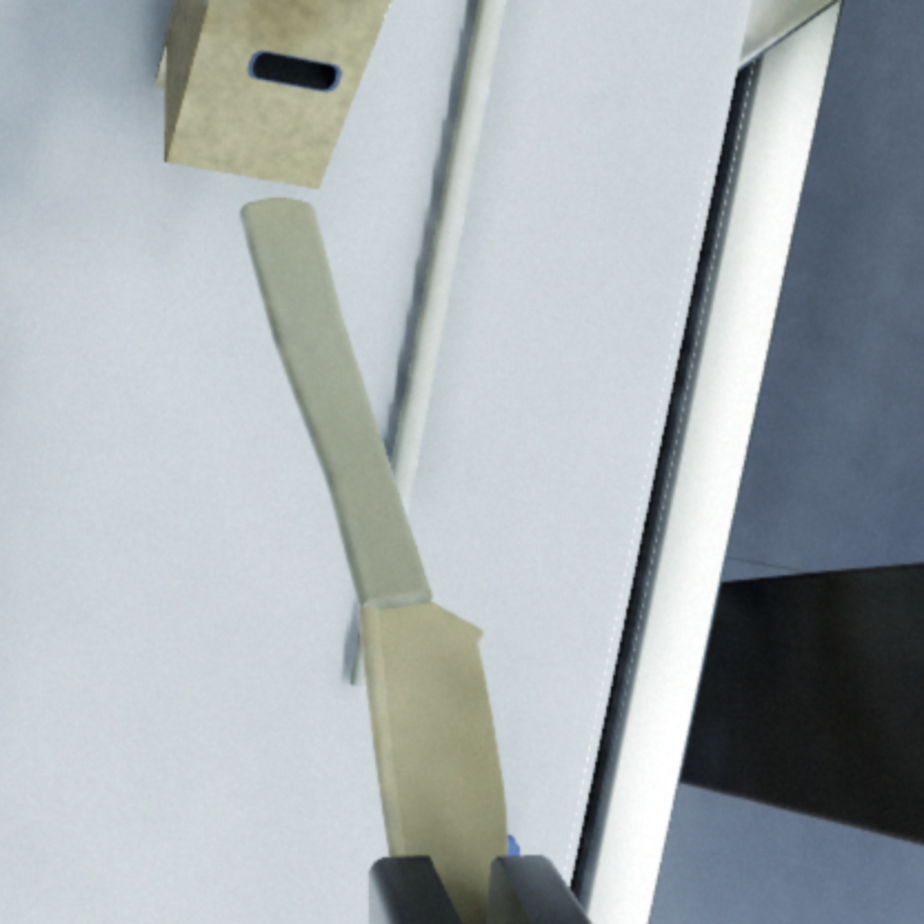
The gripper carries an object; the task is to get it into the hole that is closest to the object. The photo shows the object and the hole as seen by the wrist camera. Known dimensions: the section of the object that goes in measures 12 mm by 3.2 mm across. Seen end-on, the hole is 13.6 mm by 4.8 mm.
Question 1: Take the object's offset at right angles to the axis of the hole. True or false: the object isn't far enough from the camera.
False
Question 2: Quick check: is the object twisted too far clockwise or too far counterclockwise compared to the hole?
counterclockwise
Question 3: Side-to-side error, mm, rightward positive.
-4 mm
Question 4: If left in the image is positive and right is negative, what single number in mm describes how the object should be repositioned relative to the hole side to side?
-4 mm
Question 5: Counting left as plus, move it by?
-4 mm
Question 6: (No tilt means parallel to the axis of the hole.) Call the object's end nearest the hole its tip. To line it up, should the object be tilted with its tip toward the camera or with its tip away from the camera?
Tilt it 7° with its tip toward the camera.
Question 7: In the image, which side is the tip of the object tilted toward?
Left
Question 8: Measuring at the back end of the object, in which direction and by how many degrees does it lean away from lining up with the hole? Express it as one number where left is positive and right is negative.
-7°
